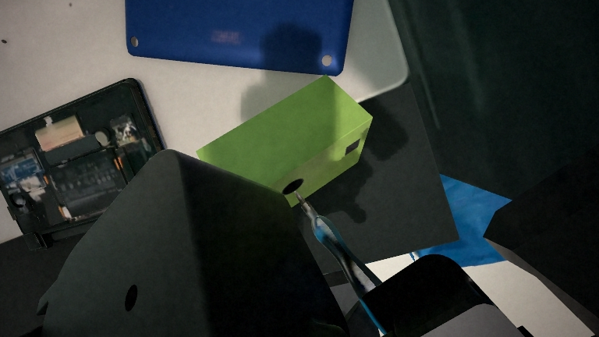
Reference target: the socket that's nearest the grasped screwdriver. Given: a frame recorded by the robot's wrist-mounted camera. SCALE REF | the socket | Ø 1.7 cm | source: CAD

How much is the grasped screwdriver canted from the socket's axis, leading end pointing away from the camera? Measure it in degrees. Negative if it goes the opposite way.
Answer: -5
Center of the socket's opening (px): (292, 187)
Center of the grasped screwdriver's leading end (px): (294, 191)
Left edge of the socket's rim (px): (283, 193)
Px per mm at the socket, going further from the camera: 0.5
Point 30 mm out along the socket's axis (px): (317, 221)
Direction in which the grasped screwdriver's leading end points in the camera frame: [-0.59, -0.74, 0.31]
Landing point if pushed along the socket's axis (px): (291, 186)
